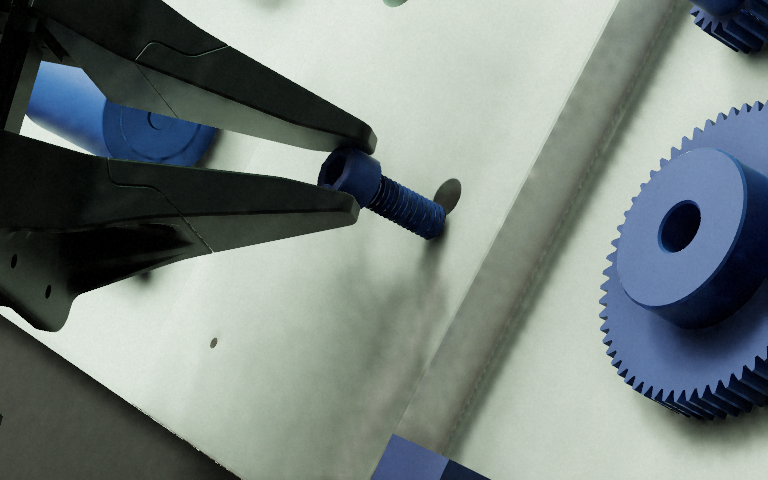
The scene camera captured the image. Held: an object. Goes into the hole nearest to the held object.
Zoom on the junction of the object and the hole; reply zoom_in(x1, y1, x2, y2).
zoom_in(330, 120, 510, 300)
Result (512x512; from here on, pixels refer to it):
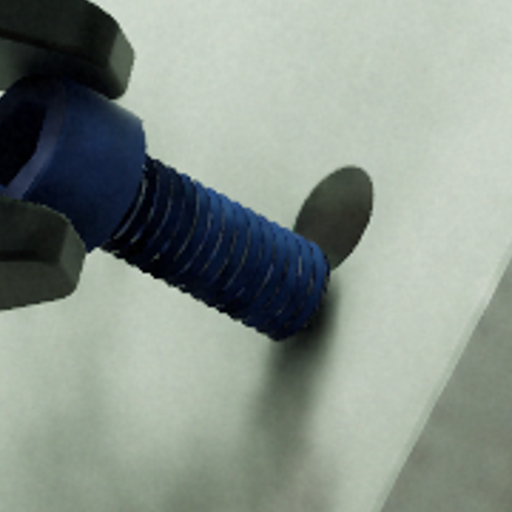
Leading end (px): (299, 294)
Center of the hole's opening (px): (330, 221)
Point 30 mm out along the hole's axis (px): (34, 56)
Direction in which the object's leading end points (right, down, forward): [0.76, 0.40, 0.51]
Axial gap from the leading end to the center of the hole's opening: 0.9 mm
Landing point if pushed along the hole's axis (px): (308, 299)
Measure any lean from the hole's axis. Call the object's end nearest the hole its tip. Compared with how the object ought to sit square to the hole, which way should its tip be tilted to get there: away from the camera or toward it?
Away from the camera
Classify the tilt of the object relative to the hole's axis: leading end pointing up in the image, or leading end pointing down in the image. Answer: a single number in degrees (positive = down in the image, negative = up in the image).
-0.8
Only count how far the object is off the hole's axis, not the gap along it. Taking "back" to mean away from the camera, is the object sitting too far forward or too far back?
too far forward
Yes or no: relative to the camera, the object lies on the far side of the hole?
No
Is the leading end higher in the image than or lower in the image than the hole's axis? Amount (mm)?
Lower, 6.0 mm
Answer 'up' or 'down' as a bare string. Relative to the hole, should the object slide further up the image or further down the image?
up
